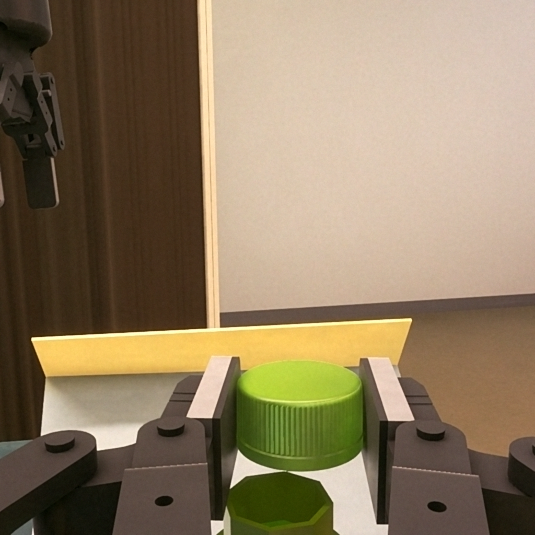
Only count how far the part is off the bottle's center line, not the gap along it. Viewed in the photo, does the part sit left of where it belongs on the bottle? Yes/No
No

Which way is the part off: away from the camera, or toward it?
away

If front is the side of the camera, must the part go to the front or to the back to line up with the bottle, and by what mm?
To the front, 12.2 mm.
